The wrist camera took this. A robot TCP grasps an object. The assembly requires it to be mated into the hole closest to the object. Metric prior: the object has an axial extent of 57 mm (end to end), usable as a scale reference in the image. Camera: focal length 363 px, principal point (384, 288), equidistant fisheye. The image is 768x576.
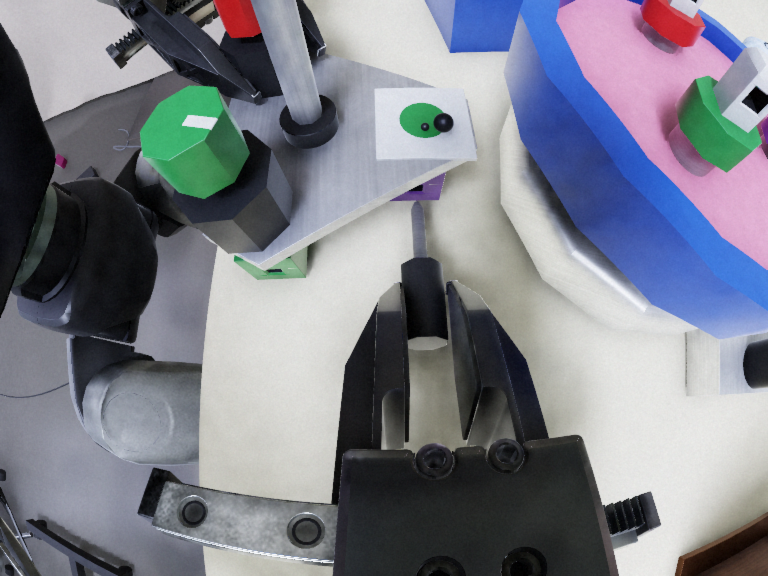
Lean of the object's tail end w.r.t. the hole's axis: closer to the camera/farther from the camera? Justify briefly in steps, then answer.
If it were straight, the object would be seen about 62° from end-on
It's seen about 50° from end-on
Its tail end leans 62 - 50 = 12° closer to the camera, so its leading end points farther from the camera
Answer: Closer

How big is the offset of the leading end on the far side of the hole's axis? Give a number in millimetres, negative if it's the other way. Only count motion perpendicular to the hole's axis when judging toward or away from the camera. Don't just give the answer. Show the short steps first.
Leading end at (416, 202), hole at (415, 189)
Gap along the axis ≈ 8.4 mm
Pushed straight in, it lands at (415, 184)
Its miss has a component of 4.9 px closer to the camera
Scale that way ≈ 1.23 px/mm
Offset = 4.9 / 1.23 = 4.0 mm
Answer: -4.0
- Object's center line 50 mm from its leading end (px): (424, 323)
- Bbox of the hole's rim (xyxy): [407, 184, 423, 192]
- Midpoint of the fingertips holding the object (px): (422, 297)
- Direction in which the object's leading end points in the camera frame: [-0.01, -0.89, 0.45]
